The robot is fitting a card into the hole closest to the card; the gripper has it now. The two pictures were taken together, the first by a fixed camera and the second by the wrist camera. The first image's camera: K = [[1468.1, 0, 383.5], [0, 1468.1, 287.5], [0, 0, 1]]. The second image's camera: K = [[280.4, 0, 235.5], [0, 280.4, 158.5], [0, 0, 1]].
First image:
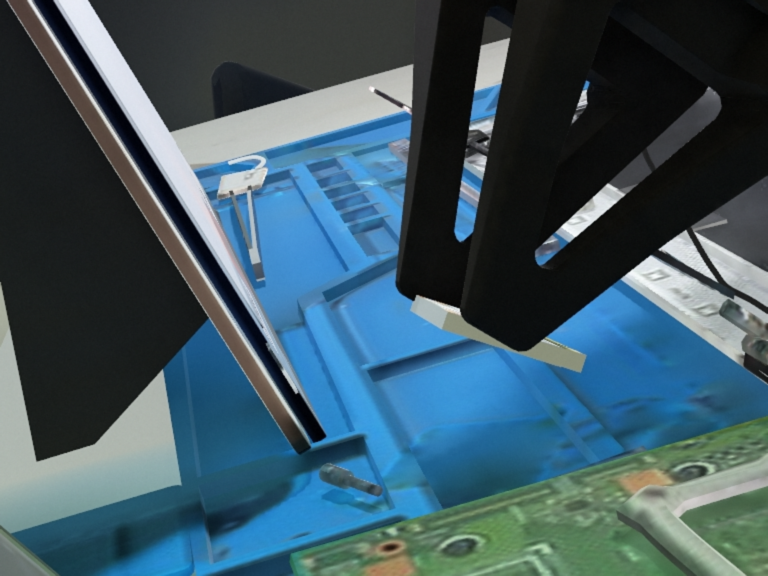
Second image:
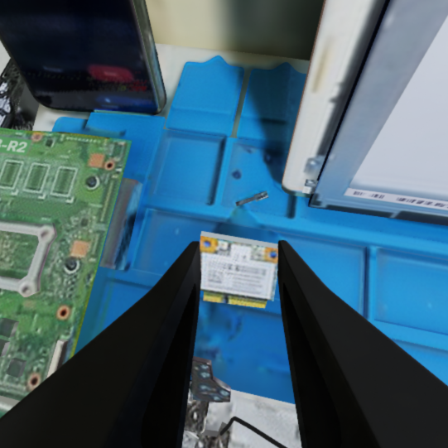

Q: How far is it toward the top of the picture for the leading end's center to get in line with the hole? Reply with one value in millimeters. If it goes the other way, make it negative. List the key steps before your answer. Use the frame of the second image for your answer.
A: Leading end at [237, 268], hole at [245, 258]
Gap along the axis ≈ 20.0 mm
Pushed straight in, it lands at [240, 267]
Its miss has a component of 9.1 px toward the bottom of the picture
Scale that way ≈ 2.26 px/mm
Offset = 9.1 / 2.26 = 4.0 mm
Answer: 4.0

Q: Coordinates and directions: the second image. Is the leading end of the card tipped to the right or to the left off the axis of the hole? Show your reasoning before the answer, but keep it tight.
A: Leading end at [237, 268]
10 mm back along its center line: [237, 285]
If it were straight, that would be at [235, 268]
The difference has a component of 1.5 px to the right
At about 2.7 px/mm, that's 1.5 / 2.7 = 0.6 mm
Its tail end leans asin(0.6 / 10) = 3° that way, so its leading end points to the left
Answer: Left

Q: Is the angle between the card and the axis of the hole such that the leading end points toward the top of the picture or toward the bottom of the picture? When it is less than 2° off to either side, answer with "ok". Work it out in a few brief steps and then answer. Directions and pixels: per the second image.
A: Leading end at [237, 268]
10 mm back along its center line: [237, 285]
If it were straight, that would be at [235, 268]
The difference has a component of 17.0 px toward the bottom of the picture
At about 2.94 px/mm, that's 17.0 / 2.94 = 5.8 mm
Its tail end leans asin(5.8 / 10) = 35° that way, so its leading end points toward the top of the picture
Answer: Up

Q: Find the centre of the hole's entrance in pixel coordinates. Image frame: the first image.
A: [489, 438]

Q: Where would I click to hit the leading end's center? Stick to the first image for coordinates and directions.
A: [491, 340]

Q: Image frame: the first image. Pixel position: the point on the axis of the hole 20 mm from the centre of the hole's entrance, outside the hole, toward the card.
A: [467, 344]

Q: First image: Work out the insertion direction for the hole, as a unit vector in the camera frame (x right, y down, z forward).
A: [0.23, 0.92, 0.31]

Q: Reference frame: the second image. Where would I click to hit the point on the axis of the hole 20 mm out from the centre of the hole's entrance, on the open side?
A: [243, 257]

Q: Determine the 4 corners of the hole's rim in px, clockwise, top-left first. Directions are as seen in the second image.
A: [146, 207], [367, 246], [365, 318], [129, 269]

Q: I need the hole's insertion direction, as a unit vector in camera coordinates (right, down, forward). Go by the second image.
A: [0.08, 0.34, 0.94]

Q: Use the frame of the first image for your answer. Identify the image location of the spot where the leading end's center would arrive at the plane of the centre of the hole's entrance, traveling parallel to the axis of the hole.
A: [512, 434]
